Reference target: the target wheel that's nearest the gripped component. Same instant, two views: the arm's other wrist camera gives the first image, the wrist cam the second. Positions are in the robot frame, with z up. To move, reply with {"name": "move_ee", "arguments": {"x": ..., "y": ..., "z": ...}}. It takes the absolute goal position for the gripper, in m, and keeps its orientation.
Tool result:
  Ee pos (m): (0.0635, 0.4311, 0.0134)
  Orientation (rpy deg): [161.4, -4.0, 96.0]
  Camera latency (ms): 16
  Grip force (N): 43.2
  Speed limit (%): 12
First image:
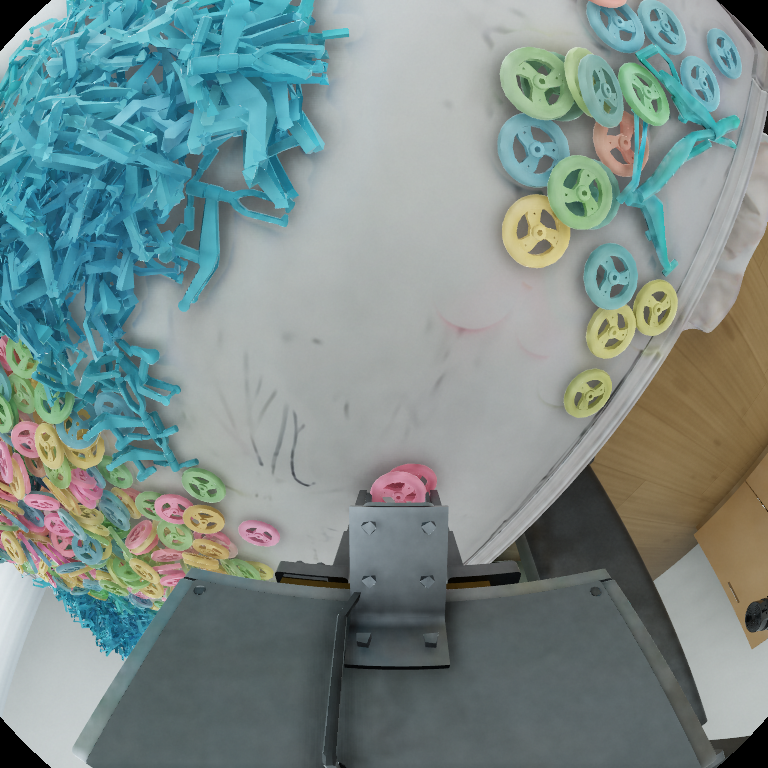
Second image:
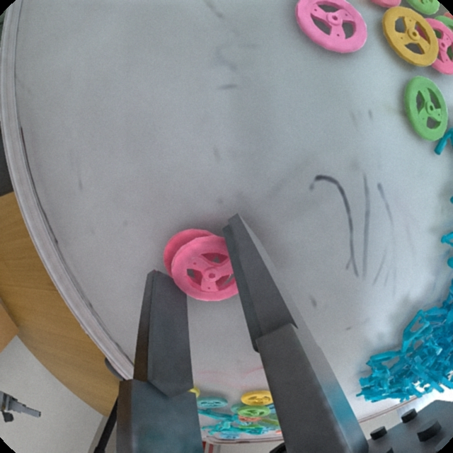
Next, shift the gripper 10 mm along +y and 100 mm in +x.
{"name": "move_ee", "arguments": {"x": 0.1635, "y": 0.4411, "z": 0.0134}}
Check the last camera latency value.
16 ms
